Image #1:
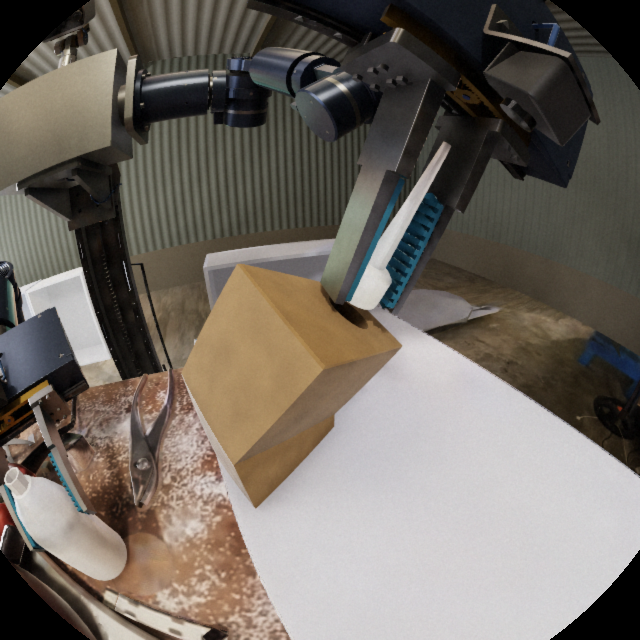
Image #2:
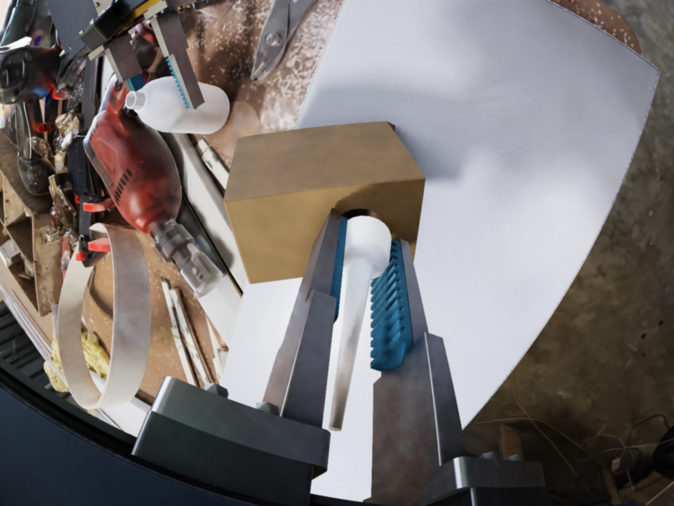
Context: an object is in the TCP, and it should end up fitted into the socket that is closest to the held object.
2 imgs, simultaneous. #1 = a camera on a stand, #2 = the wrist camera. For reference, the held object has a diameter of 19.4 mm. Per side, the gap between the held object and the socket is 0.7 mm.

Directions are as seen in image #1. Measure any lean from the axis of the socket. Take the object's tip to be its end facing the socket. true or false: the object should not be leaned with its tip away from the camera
true
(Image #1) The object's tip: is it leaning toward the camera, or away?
away
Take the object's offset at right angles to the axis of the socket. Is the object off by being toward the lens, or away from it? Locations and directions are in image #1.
Away from the lens, 3 mm.
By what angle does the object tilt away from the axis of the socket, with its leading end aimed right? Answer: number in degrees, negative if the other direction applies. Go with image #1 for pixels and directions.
6.0
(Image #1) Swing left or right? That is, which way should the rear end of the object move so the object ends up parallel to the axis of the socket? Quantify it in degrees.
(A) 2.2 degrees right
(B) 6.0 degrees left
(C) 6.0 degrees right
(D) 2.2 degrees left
C
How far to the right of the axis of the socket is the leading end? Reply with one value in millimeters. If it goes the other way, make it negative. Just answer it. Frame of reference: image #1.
-2
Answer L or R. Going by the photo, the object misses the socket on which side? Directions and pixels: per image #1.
L
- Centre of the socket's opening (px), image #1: (349, 311)
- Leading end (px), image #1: (356, 294)
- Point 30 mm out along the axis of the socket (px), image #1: (394, 256)
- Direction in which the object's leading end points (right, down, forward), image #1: [-0.40, 0.70, 0.59]
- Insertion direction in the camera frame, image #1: [-0.58, 0.73, 0.36]
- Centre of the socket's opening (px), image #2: (356, 230)
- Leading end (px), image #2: (365, 236)
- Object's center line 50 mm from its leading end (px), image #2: (346, 358)
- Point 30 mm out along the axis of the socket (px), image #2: (373, 289)
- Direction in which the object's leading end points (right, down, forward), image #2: [0.15, -0.70, 0.70]
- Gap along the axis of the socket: 7 mm
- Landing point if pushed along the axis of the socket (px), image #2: (361, 223)
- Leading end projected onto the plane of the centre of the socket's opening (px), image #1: (346, 307)
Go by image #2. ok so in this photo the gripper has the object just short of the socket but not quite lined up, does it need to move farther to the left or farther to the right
farther to the left
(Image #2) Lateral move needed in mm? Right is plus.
-2 mm
